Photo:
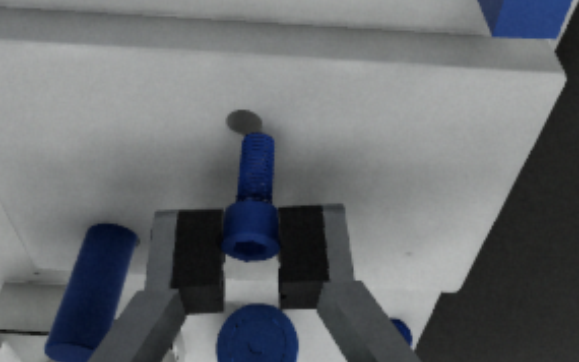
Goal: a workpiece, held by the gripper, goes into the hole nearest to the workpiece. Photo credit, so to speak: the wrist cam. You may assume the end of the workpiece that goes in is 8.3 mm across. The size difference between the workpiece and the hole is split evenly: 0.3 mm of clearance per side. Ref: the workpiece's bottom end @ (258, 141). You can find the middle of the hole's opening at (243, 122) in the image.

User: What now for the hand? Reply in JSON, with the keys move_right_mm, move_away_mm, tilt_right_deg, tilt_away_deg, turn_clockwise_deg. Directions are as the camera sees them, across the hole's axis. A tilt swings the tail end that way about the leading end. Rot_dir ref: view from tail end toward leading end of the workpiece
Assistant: {"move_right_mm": -4.3, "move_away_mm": -2.4, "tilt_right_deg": -2, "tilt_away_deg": -4, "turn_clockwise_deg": 0}
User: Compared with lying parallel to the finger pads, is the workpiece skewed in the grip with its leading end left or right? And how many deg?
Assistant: 5° right
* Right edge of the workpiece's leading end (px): (274, 142)
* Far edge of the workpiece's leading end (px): (257, 150)
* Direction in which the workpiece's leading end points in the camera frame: [0.01, -0.70, 0.72]
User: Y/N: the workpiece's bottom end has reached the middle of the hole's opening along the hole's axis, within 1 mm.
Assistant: No
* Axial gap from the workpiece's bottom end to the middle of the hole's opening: 3.5 mm
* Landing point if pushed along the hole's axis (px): (259, 130)
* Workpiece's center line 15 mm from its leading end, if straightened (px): (252, 190)
